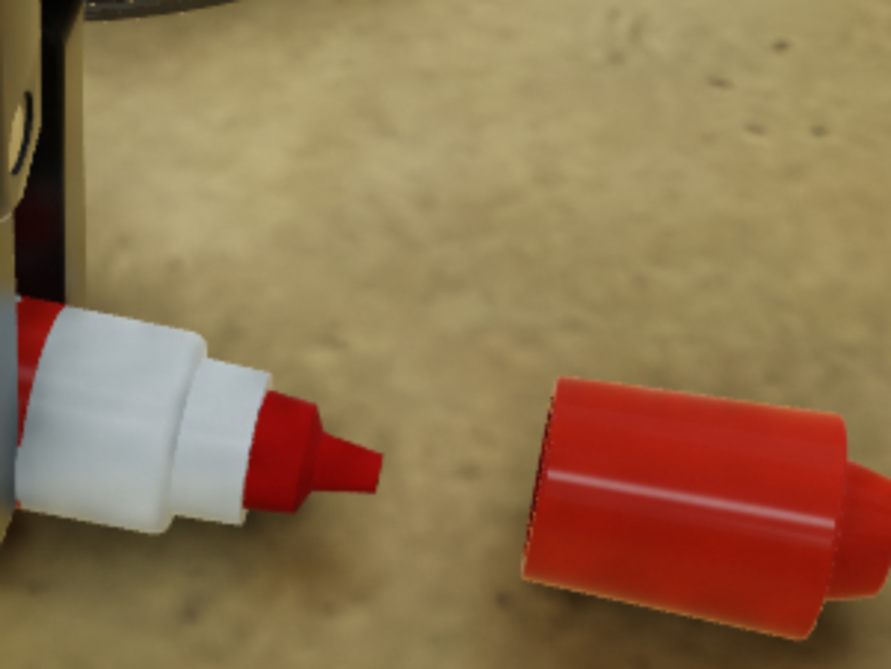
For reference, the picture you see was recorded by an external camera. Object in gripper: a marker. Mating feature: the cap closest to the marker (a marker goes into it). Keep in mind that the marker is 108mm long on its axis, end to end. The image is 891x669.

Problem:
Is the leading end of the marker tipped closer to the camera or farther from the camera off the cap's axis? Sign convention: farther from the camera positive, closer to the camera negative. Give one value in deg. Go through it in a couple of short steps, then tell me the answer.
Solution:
If it were straight, the marker would be seen about 92° from end-on
It's seen about 92° from end-on
Its tail end leans 92 - 92 = 0°
Answer: 0
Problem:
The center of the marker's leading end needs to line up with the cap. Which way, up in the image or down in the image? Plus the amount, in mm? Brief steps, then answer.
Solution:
Leading end at [379, 473], cap at [538, 476]
Gap along the axis ≈ 12.5 mm
Pushed straight in, it lands at [533, 501]
Its miss has a component of 25.6 px down in the image
Scale that way ≈ 12.64 px/mm
Offset = 25.6 / 12.64 = 2.0 mm
Answer: Up, 2.0 mm
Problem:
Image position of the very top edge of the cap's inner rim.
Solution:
[553, 392]
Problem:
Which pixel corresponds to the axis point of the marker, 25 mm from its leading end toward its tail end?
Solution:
[71, 412]
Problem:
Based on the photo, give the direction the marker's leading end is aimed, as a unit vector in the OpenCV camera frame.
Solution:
[0.98, 0.19, 0.00]
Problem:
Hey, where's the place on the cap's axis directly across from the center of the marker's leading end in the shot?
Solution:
[383, 448]
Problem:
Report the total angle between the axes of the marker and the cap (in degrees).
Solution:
1°
